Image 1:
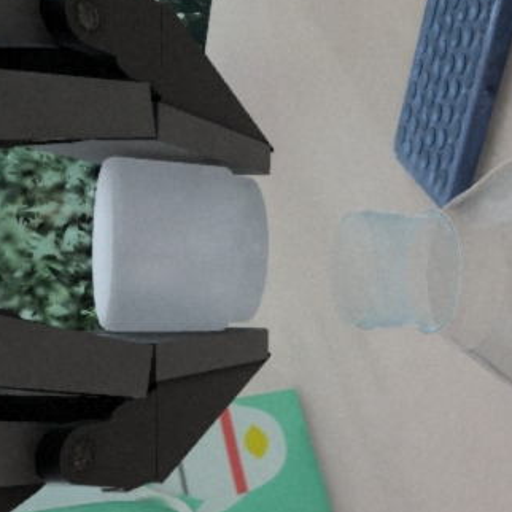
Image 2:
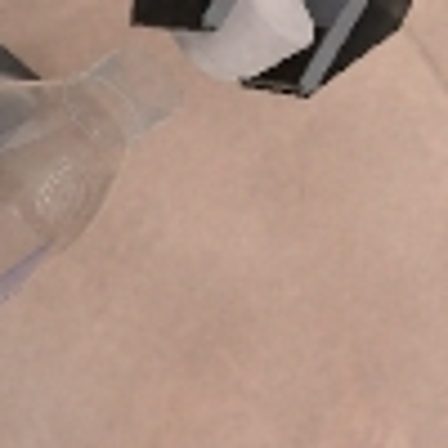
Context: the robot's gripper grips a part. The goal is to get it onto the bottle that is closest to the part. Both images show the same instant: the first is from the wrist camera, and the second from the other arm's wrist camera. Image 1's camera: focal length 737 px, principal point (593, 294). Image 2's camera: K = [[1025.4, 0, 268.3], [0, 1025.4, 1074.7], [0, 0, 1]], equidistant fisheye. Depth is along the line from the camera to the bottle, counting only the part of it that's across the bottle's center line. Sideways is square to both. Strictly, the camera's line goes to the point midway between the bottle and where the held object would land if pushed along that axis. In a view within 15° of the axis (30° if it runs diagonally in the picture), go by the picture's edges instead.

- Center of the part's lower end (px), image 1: (247, 250)
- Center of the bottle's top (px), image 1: (360, 269)
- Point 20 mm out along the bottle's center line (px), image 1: (264, 267)
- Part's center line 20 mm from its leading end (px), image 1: (131, 244)
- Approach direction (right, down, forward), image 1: [0.77, 0.00, 0.64]
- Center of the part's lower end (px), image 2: (202, 41)
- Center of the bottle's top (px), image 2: (145, 82)
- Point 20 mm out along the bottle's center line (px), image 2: (201, 47)
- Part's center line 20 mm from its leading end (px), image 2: (263, 5)
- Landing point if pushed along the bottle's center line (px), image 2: (138, 82)
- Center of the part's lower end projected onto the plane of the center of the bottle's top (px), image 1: (357, 254)
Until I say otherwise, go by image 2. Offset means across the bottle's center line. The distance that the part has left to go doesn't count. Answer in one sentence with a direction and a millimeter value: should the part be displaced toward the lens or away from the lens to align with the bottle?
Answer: It should be displaced 4 mm away from the lens.
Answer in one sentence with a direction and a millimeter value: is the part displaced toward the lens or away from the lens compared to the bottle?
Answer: It is displaced 4 mm toward the lens.
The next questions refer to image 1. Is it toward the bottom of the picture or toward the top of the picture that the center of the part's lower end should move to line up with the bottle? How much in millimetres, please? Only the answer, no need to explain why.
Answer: Down, 3 mm
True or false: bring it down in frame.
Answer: True
